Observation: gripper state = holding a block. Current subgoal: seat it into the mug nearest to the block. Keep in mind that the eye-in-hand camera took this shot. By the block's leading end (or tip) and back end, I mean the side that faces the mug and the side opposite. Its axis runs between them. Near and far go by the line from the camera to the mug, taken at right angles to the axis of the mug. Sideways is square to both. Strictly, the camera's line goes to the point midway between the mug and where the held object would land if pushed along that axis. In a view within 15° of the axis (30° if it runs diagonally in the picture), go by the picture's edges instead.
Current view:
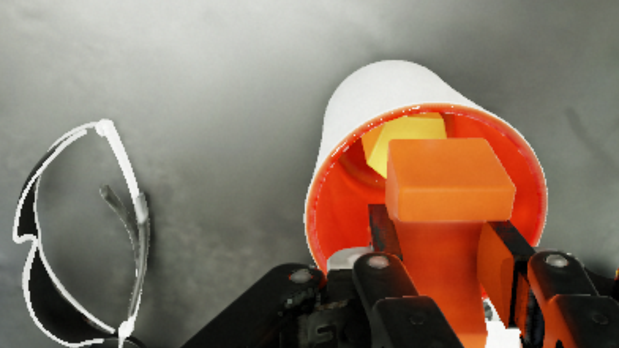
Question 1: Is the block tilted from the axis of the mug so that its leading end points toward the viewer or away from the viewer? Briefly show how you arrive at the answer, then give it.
If it were straight, the block would be seen about 31° from end-on
It's seen about 36° from end-on
Its back end leans 36 - 31 = 5° away from the viewer, so its leading end points toward the viewer
Answer: toward

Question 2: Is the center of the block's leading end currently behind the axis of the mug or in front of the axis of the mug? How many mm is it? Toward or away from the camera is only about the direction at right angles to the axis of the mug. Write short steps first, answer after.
Leading end at (428, 221), mug at (427, 221)
Gap along the axis ≈ 20.1 mm
Pushed straight in, it lands at (418, 194)
Its miss has a component of 28.1 px toward the viewer
Scale that way ≈ 2.41 px/mm
Offset = 28.1 / 2.41 = 11.7 mm
Answer: 11.7 mm in front

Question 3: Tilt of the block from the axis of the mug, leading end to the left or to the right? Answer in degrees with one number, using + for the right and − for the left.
3

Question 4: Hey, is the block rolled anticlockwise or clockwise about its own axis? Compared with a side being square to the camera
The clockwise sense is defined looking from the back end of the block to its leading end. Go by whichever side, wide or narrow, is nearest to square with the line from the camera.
clockwise

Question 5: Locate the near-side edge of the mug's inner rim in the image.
(388, 121)

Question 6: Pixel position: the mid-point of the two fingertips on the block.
(430, 231)

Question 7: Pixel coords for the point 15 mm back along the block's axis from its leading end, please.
(437, 249)
